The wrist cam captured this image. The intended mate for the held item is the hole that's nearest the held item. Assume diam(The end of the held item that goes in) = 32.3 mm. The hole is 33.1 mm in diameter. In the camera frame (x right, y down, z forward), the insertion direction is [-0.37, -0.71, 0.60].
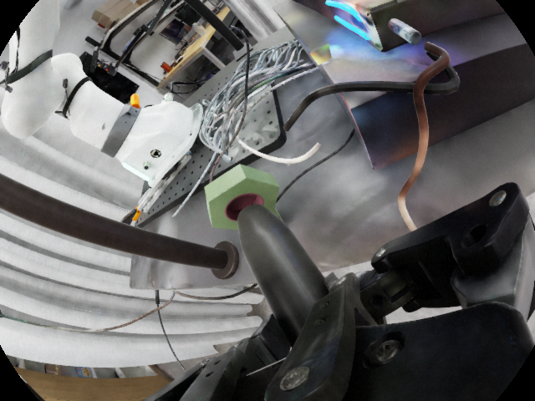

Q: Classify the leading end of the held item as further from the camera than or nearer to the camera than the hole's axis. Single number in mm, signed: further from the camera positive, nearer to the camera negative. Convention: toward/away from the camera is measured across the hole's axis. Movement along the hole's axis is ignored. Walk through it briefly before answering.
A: Leading end at (251, 214), hole at (244, 208)
Gap along the axis ≈ 10.5 mm
Pushed straight in, it lands at (247, 205)
Its miss has a component of 1.5 px nearer to the camera
Scale that way ≈ 0.72 px/mm
Offset = 1.5 / 0.72 = 2.1 mm
So: -2.1
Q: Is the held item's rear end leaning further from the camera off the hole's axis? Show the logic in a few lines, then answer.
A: If it were straight, the held item would be seen about 55° from end-on
It's seen about 51° from end-on
Its rear end leans 55 - 51 = 4° nearer to the camera, so its leading end points further from the camera
So: no
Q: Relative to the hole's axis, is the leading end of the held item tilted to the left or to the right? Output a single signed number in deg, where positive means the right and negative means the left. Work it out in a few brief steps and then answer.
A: Leading end at (251, 214)
50 mm back along its center line: (280, 264)
If it were straight, that would be at (275, 269)
The difference has a component of 6.4 px to the right
At about 1.47 px/mm, that's 6.4 / 1.47 = 4.4 mm
Its rear end leans asin(4.4 / 50) = 5° that way, so its leading end points to the left
So: -5
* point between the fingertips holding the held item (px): (308, 309)
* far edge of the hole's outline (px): (249, 218)
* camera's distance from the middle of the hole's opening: 17.7 cm
